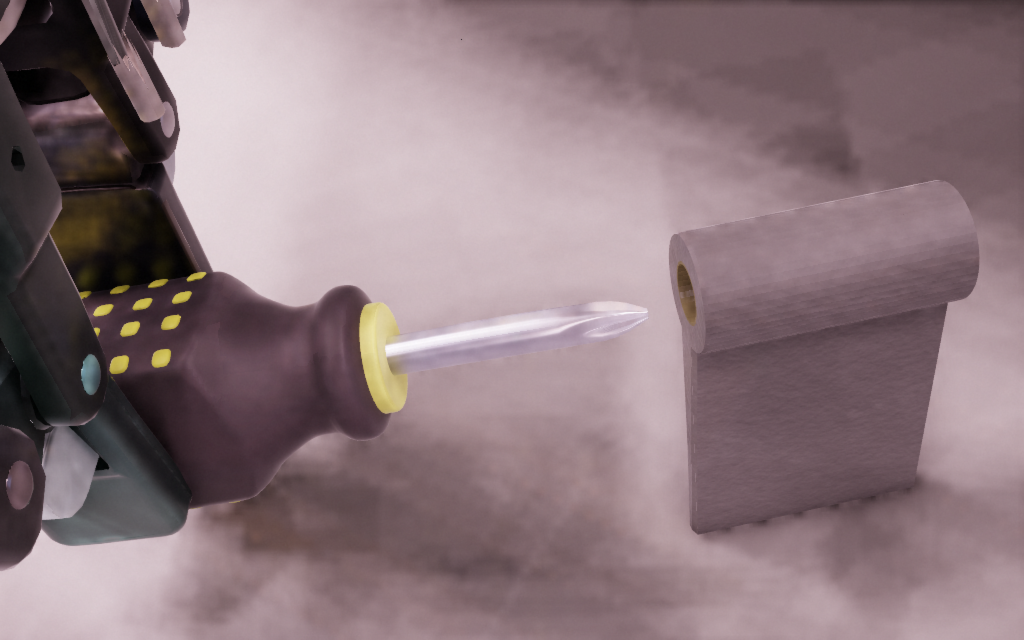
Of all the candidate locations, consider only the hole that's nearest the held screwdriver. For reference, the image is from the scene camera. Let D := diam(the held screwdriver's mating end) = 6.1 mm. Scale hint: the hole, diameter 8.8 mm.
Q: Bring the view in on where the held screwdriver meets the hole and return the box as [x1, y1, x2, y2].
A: [370, 150, 710, 490]
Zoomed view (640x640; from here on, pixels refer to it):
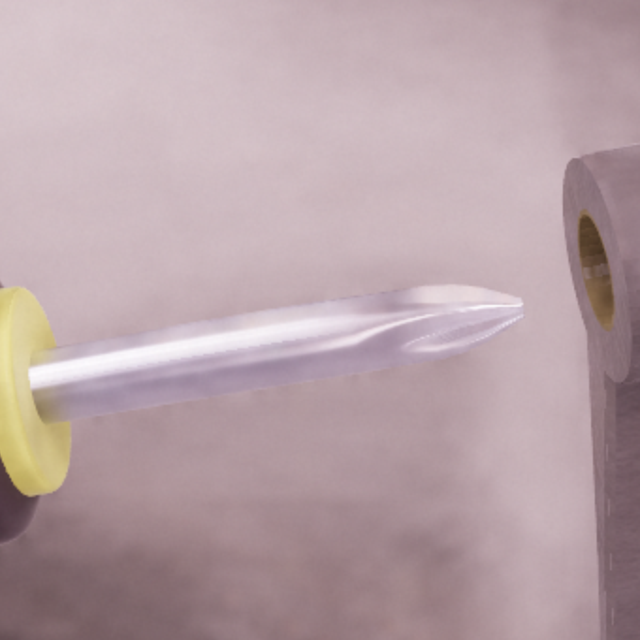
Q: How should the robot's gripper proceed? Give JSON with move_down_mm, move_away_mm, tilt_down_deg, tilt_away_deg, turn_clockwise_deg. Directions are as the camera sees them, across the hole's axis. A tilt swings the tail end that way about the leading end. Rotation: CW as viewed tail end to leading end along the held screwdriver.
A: {"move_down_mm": -1.7, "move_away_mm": -0.5, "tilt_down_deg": 2, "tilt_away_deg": -13, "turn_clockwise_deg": 0}
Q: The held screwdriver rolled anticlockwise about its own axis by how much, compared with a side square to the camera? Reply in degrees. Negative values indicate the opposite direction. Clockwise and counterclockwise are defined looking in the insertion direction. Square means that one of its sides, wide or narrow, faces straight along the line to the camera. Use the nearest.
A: -27.5
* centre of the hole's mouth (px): [595, 270]
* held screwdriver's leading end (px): [523, 307]
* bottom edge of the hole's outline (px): [607, 326]
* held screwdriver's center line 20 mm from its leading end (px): [271, 349]
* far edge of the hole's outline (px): [583, 273]
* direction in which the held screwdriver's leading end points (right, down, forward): [0.97, -0.16, -0.15]
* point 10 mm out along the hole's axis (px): [470, 296]
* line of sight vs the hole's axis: 77.0°
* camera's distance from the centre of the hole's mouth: 16.3 cm
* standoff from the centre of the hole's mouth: 6.1 mm
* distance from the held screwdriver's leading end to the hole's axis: 1.8 mm
